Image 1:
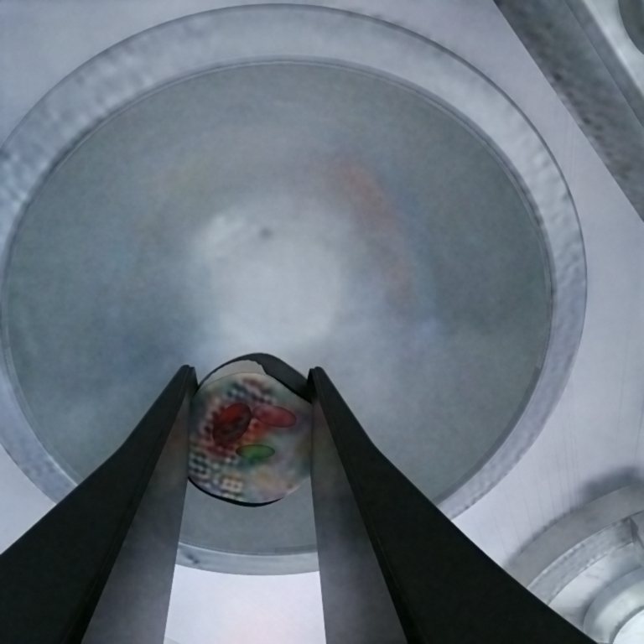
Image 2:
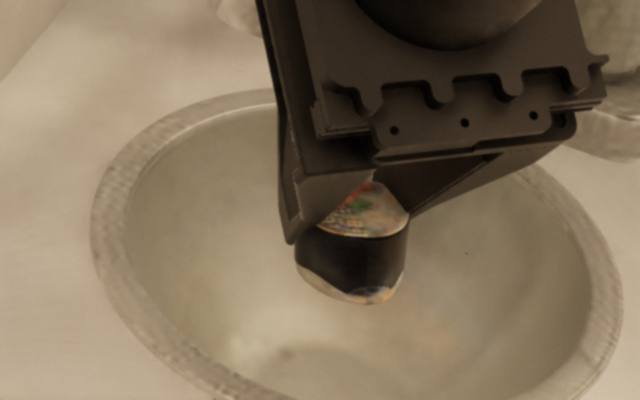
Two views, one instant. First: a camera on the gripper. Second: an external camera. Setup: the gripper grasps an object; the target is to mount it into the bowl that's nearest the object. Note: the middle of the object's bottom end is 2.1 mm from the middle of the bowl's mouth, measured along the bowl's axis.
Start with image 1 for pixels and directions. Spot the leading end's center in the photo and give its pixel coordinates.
(257, 408)
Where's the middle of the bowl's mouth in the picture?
(293, 361)
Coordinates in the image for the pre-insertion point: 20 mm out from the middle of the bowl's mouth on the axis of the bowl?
(299, 404)
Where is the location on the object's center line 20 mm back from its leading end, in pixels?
(258, 448)
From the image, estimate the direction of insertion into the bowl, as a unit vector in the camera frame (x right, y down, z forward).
[-0.12, -0.42, 0.90]
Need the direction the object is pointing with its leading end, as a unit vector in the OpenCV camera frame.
[-0.13, -0.31, 0.94]
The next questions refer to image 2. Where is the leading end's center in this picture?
(351, 274)
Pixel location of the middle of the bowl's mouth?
(360, 247)
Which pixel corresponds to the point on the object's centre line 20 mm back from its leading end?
(361, 217)
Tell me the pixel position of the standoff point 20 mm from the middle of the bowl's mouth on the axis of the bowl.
(374, 195)
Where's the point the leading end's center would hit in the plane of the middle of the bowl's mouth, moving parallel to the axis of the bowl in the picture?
(349, 279)
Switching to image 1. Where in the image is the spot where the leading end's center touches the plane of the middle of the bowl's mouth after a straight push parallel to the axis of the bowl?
(257, 403)
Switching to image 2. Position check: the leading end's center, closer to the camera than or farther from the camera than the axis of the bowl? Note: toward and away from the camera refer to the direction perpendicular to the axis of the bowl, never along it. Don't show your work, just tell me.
closer
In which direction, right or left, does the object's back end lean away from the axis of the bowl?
left
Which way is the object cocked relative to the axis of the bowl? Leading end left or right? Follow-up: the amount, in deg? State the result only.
right, 4°
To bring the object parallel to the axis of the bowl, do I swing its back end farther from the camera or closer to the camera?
closer
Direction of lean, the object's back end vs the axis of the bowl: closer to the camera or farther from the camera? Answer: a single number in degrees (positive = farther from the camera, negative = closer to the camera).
6
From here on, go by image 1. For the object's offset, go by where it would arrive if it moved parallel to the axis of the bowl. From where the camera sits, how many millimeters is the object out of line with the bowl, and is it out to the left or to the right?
10.3 mm, to the left
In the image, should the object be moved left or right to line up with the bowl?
Right
